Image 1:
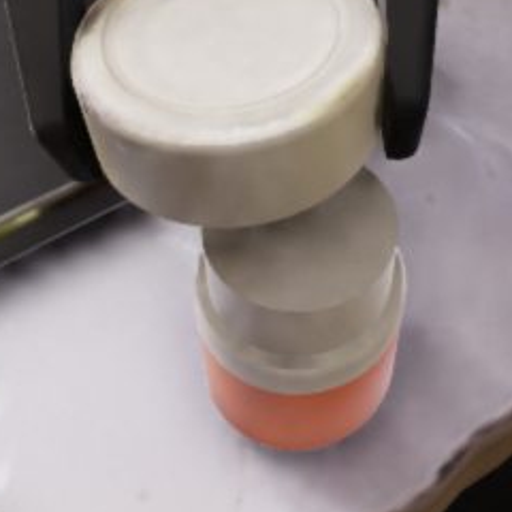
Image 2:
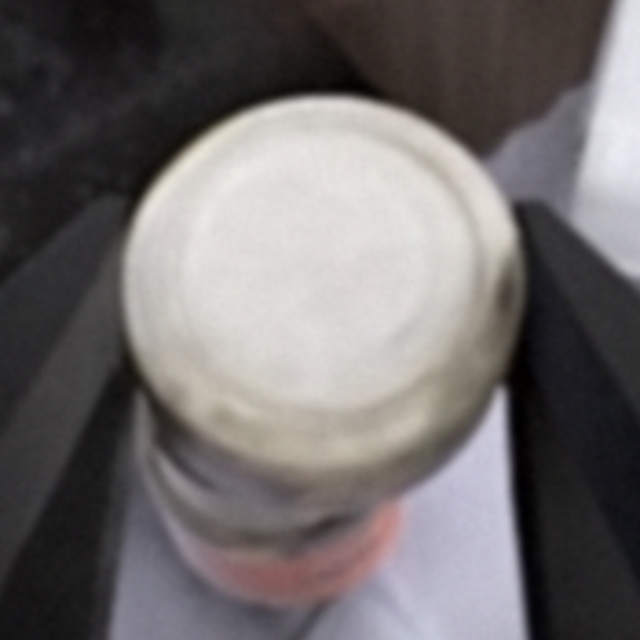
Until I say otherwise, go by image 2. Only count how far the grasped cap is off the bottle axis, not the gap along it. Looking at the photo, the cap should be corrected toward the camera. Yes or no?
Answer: No
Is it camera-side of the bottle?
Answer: Yes.
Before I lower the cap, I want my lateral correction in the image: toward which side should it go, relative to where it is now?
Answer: The left.
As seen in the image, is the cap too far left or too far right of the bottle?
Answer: Too far right
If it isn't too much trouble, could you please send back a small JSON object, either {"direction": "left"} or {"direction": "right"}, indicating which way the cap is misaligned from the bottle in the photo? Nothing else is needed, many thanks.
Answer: {"direction": "right"}
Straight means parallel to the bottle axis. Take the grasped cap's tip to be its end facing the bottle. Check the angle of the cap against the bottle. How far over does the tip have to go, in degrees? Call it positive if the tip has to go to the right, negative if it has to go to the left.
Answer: +3°
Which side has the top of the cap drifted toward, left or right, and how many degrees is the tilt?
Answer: Right, 3°
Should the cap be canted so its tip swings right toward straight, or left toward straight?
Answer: Right
